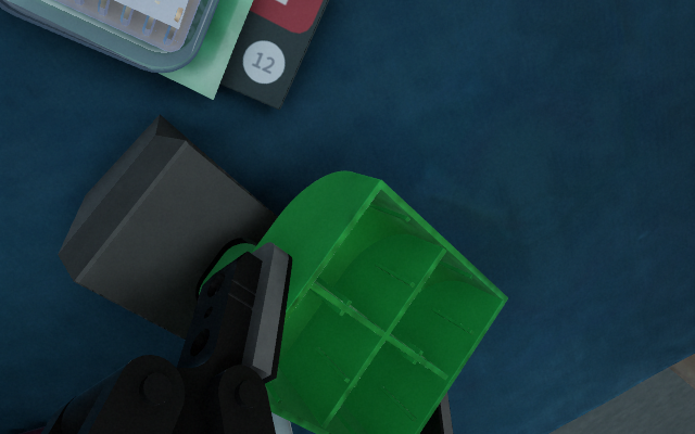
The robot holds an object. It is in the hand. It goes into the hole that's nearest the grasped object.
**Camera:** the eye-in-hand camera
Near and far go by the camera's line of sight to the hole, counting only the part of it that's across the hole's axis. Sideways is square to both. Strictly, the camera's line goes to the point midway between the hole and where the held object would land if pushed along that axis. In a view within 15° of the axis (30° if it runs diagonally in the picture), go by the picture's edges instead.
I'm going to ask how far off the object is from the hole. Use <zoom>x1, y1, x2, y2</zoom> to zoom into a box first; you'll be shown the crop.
<zoom>130, 84, 480, 434</zoom>
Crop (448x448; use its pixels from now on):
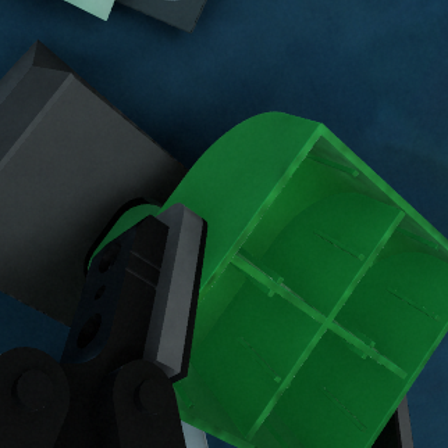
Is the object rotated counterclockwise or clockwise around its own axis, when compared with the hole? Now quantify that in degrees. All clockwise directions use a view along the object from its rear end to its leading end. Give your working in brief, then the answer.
Across its leading end, its midline runs from x=159, y=325 to x=217, y=246
Matched to the hole, that would run from x=158, y=325 to x=218, y=246
So it's rolled about 2° counterclockwise
Final answer: counterclockwise, 2°
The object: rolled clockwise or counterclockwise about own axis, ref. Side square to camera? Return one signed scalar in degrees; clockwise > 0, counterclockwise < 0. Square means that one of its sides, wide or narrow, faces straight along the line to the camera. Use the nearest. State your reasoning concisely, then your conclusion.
Across its leading end, its midline runs from x=159, y=325 to x=217, y=246
Square to the camera, that would run from x=152, y=320 to x=224, y=252
So it's rolled about 13° counterclockwise
Final answer: -13
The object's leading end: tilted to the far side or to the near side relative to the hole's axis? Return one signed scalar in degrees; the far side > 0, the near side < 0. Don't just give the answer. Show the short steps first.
If it were straight, the object would be seen about 36° from end-on
It's seen about 30° from end-on
Its rear end leans 36 - 30 = 6° to the near side, so its leading end points to the far side
Final answer: 6
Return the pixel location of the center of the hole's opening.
x=180, y=280
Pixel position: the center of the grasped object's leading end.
x=188, y=285
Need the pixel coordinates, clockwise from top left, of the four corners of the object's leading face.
x=138, y=191, x=284, y=292, x=232, y=366, x=74, y=277
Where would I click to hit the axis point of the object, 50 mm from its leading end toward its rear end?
x=266, y=368
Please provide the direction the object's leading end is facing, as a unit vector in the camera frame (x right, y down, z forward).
[-0.46, -0.21, 0.86]
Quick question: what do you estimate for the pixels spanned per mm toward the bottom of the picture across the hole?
3.5
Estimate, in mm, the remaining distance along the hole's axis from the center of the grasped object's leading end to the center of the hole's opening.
5.2 mm
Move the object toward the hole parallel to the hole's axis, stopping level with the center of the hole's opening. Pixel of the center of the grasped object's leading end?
x=180, y=279
